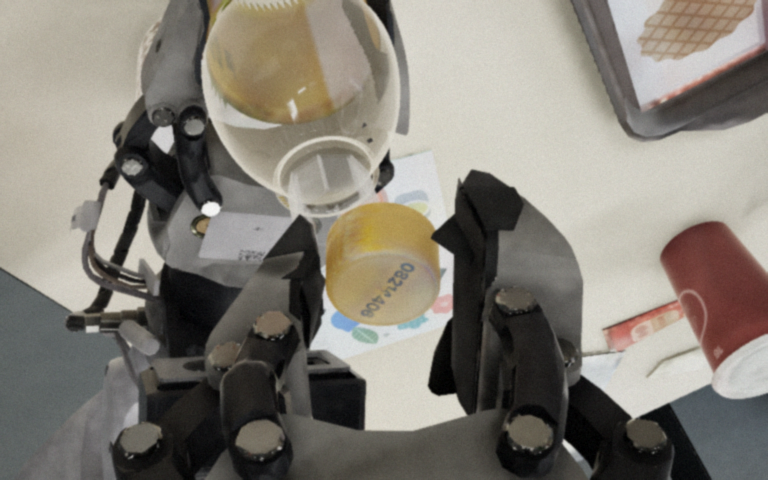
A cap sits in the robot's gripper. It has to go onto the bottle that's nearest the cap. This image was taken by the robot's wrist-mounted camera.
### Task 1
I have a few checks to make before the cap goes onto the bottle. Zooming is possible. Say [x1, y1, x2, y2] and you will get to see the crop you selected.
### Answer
[240, 40, 510, 310]
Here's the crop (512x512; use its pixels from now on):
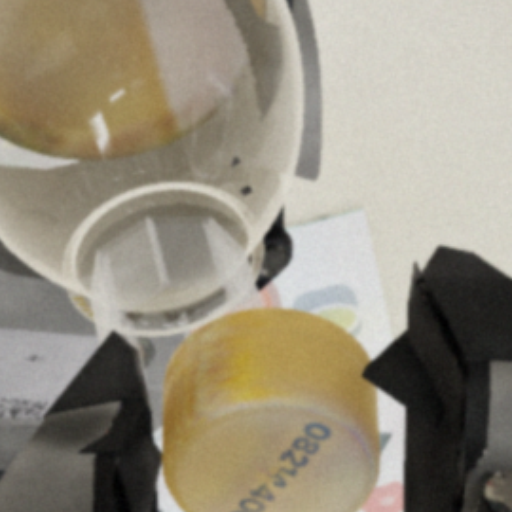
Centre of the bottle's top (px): (183, 338)
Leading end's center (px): (270, 385)
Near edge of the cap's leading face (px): (251, 306)
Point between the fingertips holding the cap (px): (269, 386)
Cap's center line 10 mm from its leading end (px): (270, 437)
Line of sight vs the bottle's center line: 47 degrees
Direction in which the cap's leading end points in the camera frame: [-0.01, -0.69, 0.72]
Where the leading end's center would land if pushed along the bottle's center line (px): (249, 320)
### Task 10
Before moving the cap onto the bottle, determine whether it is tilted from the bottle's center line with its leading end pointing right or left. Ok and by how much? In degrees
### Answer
12 degrees right
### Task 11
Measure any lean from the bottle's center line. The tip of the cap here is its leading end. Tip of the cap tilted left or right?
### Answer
Right
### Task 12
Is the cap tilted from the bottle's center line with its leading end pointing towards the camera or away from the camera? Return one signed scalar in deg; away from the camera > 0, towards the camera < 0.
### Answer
+7
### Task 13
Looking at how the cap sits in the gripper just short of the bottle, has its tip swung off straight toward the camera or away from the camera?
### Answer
Its tip has swung 7° away from the camera.
